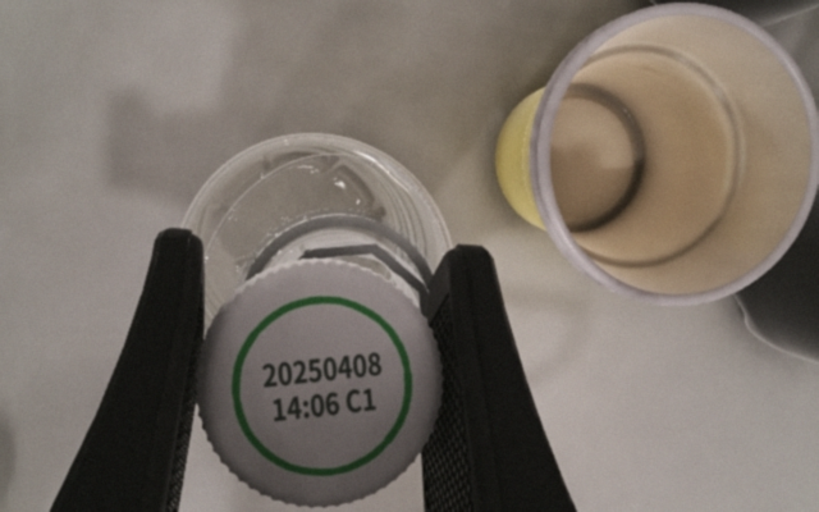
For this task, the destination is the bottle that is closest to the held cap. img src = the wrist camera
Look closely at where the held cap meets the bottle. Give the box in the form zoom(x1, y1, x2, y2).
zoom(150, 52, 610, 512)
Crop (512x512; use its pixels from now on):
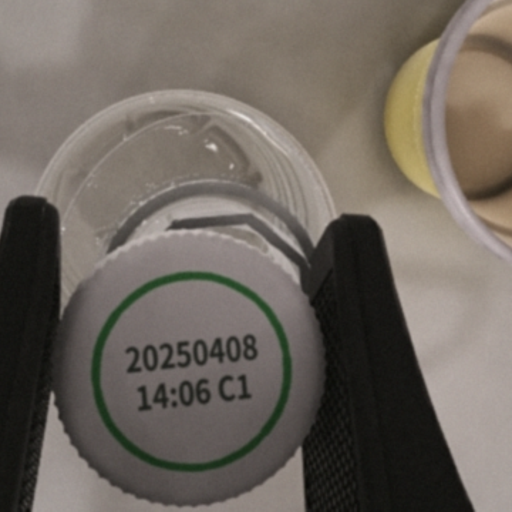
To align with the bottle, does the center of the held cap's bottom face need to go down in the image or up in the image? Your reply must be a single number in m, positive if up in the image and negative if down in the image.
+0.0050
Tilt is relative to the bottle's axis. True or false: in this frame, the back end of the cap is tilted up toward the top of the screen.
True
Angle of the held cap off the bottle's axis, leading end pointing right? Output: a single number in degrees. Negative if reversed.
-0.3
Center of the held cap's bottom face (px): (183, 355)
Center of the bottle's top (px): (221, 310)
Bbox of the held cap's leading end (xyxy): [55, 229, 307, 480]
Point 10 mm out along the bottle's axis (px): (230, 324)
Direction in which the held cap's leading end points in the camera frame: [-0.17, -0.01, 0.99]
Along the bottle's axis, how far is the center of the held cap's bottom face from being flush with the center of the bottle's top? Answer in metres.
Unclear from nearly end-on: about 0.0000 to 0.0060 m. A side view would help.
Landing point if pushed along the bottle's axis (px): (182, 350)
